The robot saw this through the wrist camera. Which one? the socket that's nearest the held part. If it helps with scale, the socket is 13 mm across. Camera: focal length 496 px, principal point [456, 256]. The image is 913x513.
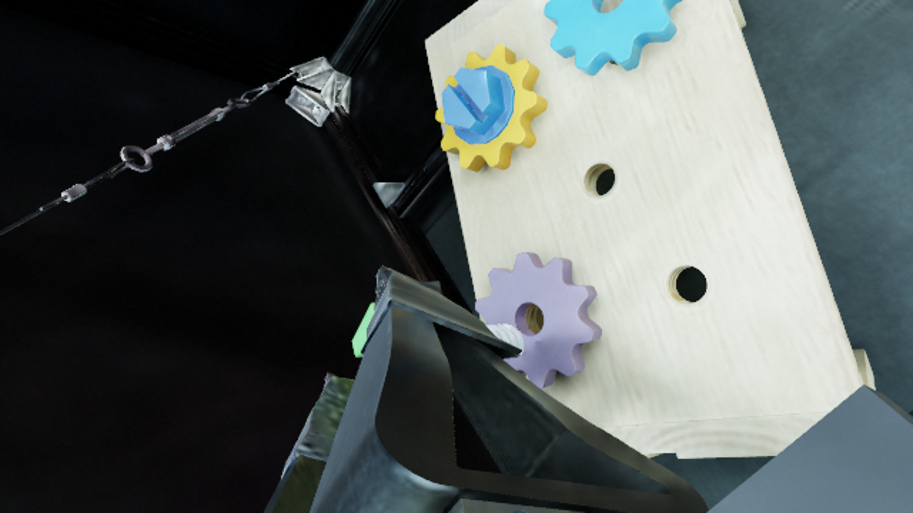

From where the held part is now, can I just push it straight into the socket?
No. Tilt the held part's back end 3 degrees down in the image and 3 degrees closer to the camera, pivoting on its leading end. Move the held part 8 mm up in the image and 5 mm farther from the camera. Then slide it straight in.
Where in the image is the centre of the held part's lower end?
[513, 342]
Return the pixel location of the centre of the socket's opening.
[528, 319]
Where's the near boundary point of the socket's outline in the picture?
[543, 316]
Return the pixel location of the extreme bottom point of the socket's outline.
[531, 336]
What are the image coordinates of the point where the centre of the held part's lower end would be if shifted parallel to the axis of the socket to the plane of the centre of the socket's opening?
[542, 337]
